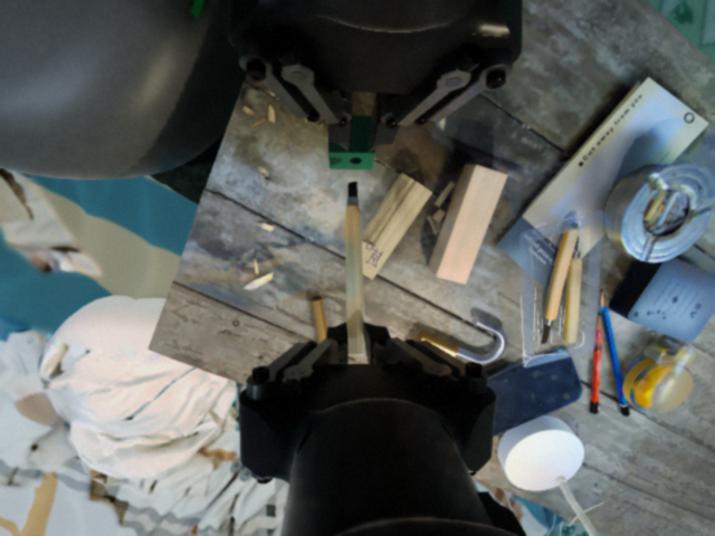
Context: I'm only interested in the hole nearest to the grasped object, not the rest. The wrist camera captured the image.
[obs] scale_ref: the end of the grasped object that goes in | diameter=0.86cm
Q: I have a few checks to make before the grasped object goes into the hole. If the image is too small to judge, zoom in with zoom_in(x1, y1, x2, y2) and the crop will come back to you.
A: zoom_in(290, 140, 410, 260)
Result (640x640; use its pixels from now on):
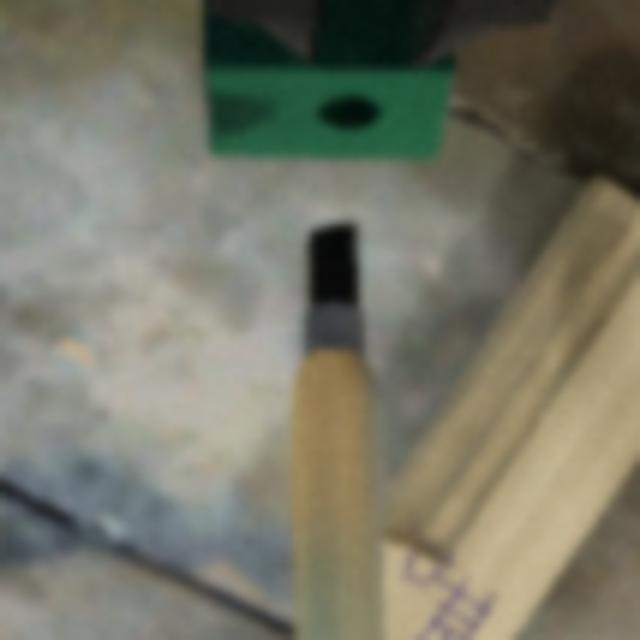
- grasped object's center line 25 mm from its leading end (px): (336, 390)
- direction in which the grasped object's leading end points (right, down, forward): [-0.02, -0.98, 0.19]
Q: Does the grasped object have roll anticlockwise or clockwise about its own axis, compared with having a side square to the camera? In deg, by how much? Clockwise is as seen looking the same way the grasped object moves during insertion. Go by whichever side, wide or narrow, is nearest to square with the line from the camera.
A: Can't tell exactly from this view: somewhere between 12° anticlockwise and 58° anticlockwise. A closer look or another angle would help.
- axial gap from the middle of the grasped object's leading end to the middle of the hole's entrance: 18.4 mm
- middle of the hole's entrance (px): (349, 113)
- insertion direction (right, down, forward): [-0.01, -0.98, 0.19]
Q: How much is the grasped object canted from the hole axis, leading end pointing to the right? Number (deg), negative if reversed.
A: 0
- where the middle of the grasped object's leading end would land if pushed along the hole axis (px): (331, 104)
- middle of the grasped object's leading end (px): (333, 223)
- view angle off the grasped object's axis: 64°
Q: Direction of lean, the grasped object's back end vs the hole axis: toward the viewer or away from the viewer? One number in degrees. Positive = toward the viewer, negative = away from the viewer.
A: 0
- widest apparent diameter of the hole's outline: 65 px
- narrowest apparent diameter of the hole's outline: 33 px
